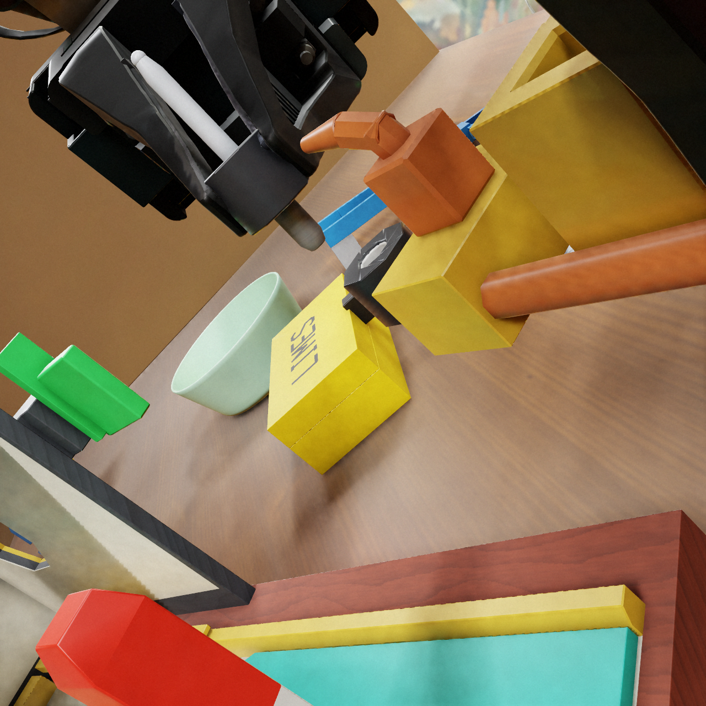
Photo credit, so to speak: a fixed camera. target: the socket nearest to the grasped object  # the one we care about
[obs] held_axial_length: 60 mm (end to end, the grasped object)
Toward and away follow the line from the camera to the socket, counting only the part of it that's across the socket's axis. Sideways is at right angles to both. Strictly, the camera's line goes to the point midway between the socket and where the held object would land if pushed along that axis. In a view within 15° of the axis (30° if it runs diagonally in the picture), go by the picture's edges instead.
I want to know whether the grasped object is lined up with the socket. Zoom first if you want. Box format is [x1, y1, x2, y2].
[230, 160, 470, 400]
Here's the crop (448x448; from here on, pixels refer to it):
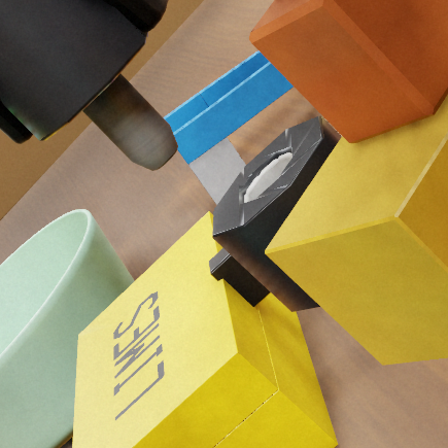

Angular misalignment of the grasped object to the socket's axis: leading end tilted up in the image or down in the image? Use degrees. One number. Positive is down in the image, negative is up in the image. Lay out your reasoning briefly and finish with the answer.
Leading end at (166, 159)
20 mm back along its center line: (58, 48)
If it were straight, that would be at (55, 52)
The difference has a component of 5.1 px up in the image
At about 7.82 px/mm, that's 5.1 / 7.82 = 0.7 mm
Its back end leans asin(0.7 / 20) = 2° that way, so its leading end points down in the image
So: 2

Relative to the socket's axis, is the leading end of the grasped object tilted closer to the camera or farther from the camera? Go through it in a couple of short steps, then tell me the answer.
If it were straight, the grasped object would be seen about 77° from end-on
It's seen about 81° from end-on
Its back end leans 81 - 77 = 4° farther from the camera, so its leading end points closer to the camera
So: Closer

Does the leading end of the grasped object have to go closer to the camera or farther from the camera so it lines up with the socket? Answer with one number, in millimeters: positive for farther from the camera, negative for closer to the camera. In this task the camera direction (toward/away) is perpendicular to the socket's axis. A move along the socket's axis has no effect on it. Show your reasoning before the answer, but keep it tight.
Leading end at (166, 159), socket at (265, 175)
Gap along the axis ≈ 10.2 mm
Pushed straight in, it lands at (219, 211)
Its miss has a component of 8.4 px farther from the camera
Scale that way ≈ 2.08 px/mm
Offset = 8.4 / 2.08 = 4.0 mm
So: -4.0

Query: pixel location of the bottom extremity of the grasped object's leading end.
(150, 174)

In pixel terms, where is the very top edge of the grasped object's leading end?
(182, 144)

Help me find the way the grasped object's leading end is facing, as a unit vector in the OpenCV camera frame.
[0.68, 0.68, 0.29]

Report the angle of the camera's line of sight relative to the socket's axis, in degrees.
74 degrees
